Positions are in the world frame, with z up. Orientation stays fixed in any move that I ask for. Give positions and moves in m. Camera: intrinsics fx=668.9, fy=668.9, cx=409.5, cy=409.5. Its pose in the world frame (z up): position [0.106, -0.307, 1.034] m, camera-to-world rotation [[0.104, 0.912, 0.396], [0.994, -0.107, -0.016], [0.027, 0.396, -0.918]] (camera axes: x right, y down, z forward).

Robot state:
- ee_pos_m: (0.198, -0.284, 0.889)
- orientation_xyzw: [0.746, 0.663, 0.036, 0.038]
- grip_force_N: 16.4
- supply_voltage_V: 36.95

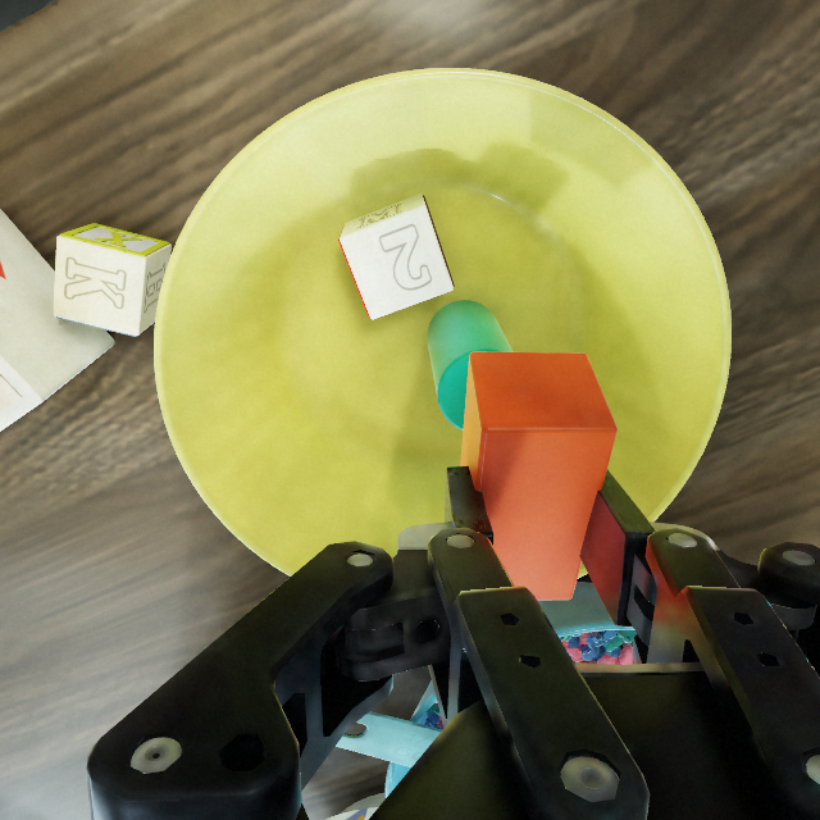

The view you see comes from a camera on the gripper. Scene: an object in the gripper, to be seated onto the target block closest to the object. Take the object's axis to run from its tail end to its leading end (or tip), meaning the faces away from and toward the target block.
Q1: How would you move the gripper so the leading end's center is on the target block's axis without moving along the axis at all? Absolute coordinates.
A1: (0.196, -0.288, 0.889)
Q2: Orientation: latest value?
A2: [0.746, 0.663, 0.036, 0.038]
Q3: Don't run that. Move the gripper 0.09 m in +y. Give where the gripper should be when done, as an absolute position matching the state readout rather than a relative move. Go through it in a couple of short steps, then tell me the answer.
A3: Now at (0.198, -0.284, 0.889)
Move by (0.000, 0.090, 0.000)
x: 0.198 + 0.000 = 0.198
y: -0.284 + 0.090 = -0.194
z: 0.889 + 0.000 = 0.889
Final answer: (0.198, -0.194, 0.889)
